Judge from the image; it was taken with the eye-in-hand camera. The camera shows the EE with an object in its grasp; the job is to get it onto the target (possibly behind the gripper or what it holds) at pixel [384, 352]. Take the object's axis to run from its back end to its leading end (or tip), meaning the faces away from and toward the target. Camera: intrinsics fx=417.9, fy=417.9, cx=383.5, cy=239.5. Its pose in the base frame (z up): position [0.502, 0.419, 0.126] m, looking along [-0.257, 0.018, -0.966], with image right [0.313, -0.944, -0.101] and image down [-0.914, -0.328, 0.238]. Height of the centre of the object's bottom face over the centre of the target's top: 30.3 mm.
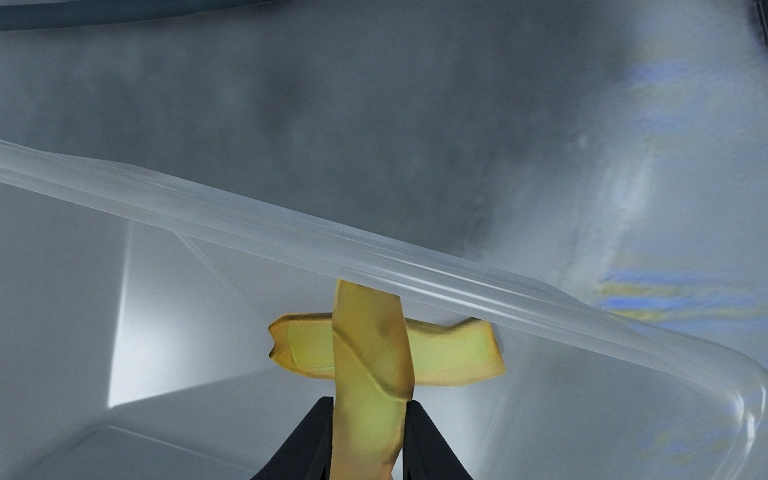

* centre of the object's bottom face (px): [369, 407]
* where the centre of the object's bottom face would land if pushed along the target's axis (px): [382, 347]
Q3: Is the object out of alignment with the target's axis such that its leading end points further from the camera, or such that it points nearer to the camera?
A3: nearer
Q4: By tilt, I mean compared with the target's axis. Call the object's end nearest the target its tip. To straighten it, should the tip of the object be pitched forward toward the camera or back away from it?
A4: The tip should be pitched back away from the camera.
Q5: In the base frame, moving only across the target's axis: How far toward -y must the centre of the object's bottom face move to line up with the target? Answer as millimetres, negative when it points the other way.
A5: 1
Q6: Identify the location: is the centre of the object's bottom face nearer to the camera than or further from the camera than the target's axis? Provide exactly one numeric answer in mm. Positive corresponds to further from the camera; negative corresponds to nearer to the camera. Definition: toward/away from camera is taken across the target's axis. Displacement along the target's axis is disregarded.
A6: -2
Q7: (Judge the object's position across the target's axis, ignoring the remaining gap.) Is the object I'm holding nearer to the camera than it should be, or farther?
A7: It's nearer than it should be.
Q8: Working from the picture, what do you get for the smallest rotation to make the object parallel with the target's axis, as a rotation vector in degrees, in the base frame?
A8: [-8, 5, 0]
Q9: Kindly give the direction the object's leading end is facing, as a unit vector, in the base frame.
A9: [0.08, 0.14, -0.99]
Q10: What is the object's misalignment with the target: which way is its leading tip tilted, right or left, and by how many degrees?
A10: Left, 7 degrees
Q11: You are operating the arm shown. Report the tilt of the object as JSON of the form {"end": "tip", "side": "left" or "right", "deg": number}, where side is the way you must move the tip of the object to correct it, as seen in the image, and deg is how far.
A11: {"end": "tip", "side": "right", "deg": 7}
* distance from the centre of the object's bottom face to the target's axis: 2 mm
